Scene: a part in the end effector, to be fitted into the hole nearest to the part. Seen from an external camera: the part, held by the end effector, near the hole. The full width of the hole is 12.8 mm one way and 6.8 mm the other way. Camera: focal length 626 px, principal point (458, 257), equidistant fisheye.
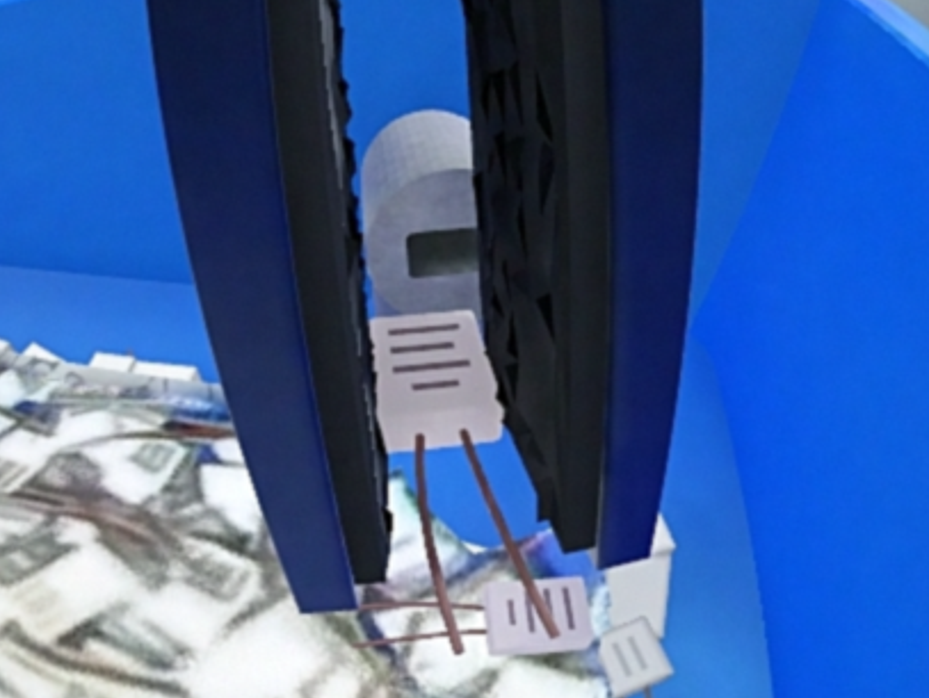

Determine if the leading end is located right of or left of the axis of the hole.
left
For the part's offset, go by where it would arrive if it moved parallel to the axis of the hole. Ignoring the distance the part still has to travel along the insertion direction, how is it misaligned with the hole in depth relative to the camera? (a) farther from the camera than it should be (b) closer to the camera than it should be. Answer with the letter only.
b
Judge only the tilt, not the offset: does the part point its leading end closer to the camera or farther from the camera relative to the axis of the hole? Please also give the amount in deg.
1.1° closer
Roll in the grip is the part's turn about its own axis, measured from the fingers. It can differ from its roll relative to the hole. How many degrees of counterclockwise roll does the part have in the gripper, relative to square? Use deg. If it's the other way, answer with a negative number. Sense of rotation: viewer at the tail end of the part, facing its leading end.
-1.7
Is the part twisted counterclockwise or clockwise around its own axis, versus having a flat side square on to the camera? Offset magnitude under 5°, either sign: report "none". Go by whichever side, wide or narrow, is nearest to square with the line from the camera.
clockwise
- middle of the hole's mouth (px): (455, 252)
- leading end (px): (421, 330)
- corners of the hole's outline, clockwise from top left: (405, 233), (502, 224), (501, 269), (408, 279)
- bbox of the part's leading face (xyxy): [366, 306, 473, 353]
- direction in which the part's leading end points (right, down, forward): [-0.16, -0.48, 0.86]
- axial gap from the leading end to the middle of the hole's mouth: 21.0 mm
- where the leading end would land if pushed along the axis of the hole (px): (403, 239)
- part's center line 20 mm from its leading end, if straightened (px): (450, 477)
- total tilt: 1.1°
